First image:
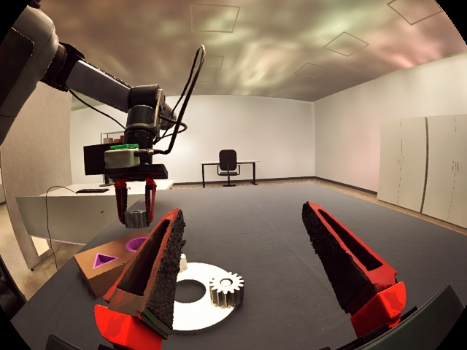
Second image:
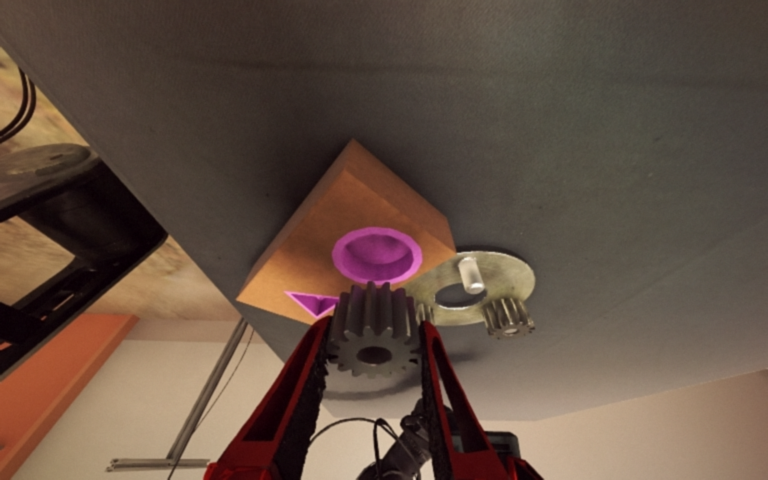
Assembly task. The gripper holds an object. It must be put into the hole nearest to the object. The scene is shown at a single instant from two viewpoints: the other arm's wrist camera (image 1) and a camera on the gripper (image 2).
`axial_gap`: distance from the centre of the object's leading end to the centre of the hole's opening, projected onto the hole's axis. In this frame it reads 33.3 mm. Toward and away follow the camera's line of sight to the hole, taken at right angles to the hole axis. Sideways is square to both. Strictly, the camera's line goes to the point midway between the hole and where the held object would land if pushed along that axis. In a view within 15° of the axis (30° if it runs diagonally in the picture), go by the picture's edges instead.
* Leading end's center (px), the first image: (137, 226)
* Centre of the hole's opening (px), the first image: (140, 243)
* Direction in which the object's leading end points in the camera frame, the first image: [0.04, 1.00, -0.06]
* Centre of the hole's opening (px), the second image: (377, 260)
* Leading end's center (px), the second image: (375, 308)
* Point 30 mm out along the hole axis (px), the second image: (375, 303)
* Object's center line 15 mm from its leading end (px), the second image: (375, 334)
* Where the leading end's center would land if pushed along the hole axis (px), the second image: (377, 260)
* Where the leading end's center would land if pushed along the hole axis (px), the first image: (141, 243)

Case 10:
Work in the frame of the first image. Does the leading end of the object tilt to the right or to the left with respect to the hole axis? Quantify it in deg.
Left, 5°

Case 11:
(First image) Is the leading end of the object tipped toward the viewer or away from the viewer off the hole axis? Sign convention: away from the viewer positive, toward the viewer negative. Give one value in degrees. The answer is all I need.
-10
